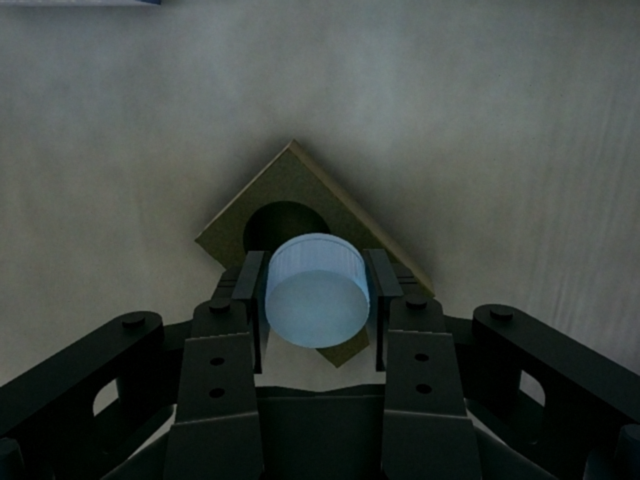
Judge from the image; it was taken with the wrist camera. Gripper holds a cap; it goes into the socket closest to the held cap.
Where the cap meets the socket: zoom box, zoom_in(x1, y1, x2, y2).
zoom_in(170, 120, 440, 390)
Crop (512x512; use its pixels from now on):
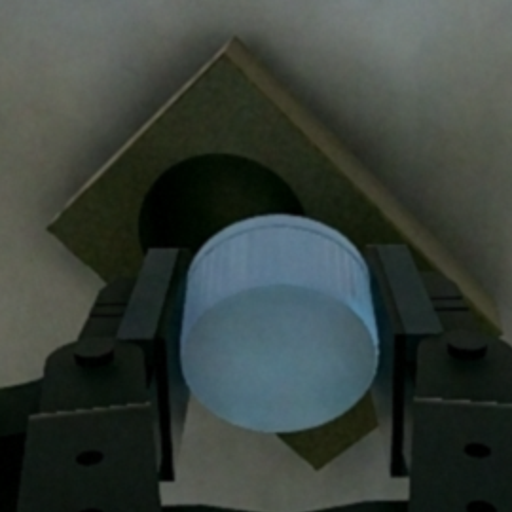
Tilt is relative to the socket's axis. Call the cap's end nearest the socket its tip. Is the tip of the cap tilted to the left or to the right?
The tip is tilted to the left.
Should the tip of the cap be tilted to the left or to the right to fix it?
The tip should be tilted to the right.
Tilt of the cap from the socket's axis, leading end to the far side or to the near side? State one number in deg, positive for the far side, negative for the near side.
-7
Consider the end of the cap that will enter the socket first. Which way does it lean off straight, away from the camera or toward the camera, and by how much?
Toward the camera, 7°
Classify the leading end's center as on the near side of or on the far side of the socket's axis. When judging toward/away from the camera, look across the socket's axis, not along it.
Near side
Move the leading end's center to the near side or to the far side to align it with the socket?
Far side
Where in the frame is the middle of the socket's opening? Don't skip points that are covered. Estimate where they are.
(222, 234)
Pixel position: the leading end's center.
(278, 292)
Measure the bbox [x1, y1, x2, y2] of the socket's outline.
[138, 153, 308, 310]
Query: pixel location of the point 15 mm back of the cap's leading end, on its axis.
(279, 351)
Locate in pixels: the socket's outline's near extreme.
(244, 156)
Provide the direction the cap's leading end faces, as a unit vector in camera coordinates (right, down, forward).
[-0.02, -0.54, 0.84]
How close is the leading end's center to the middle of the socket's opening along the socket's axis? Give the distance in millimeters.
23 mm
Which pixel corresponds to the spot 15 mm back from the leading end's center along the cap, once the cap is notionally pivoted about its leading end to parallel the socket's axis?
(268, 337)
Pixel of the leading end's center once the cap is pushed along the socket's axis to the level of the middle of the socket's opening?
(290, 235)
